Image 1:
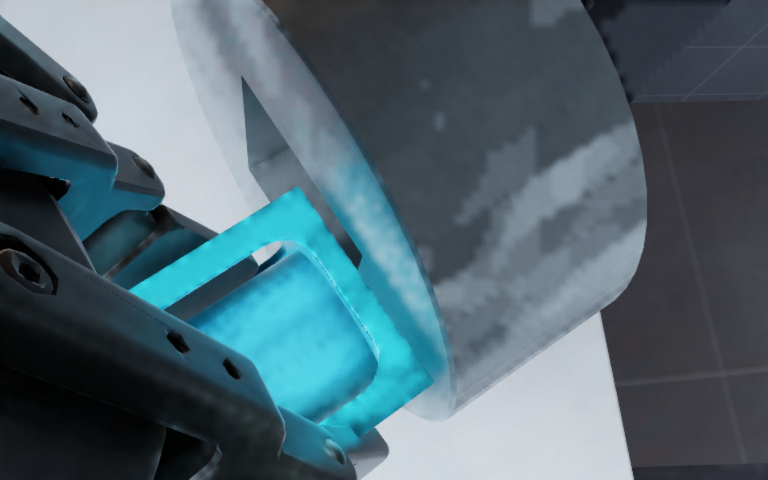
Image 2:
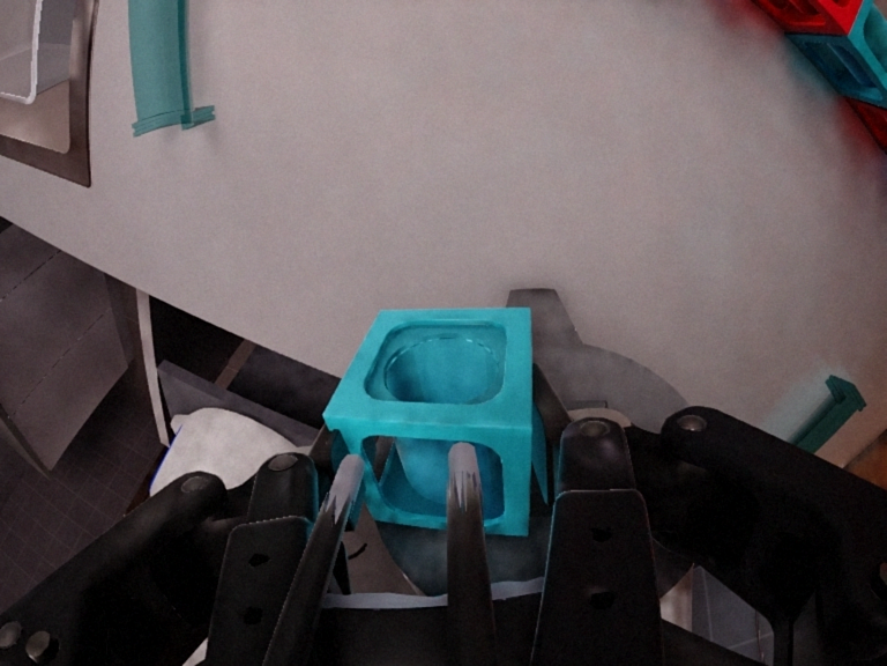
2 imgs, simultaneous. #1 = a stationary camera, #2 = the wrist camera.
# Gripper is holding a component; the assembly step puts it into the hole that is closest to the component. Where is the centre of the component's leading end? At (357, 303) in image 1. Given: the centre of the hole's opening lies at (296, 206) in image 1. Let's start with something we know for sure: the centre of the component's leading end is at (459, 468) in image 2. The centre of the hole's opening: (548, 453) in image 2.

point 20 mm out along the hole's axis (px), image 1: (221, 248)
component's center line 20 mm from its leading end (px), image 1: (278, 356)
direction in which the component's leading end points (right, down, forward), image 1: [0.81, -0.53, 0.24]
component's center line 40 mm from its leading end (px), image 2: (440, 370)
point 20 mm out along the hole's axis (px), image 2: (553, 413)
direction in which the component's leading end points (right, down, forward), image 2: [0.14, 0.83, 0.54]
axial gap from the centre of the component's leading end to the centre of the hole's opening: 2.8 mm
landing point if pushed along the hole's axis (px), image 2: (460, 473)
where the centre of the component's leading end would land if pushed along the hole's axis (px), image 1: (368, 296)

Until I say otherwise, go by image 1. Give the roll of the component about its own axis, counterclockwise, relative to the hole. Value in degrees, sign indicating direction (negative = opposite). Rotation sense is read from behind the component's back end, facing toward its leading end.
-2.6

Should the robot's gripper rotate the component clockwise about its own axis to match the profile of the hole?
no

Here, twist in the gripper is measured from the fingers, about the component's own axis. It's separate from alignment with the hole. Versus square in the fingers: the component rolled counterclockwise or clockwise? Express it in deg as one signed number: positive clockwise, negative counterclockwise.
12.3

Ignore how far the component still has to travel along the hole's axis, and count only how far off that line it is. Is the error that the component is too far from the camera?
No

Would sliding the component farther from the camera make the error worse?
No

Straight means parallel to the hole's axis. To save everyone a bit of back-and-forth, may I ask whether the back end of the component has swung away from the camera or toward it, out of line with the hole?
Away

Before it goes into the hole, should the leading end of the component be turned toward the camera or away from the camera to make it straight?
away

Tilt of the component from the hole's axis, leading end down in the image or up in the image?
up

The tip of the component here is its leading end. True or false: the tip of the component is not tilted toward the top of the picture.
False

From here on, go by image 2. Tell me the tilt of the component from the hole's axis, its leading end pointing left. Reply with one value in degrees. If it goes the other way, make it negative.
-1.4

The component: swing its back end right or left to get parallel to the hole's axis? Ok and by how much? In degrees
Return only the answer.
right, 1.4°
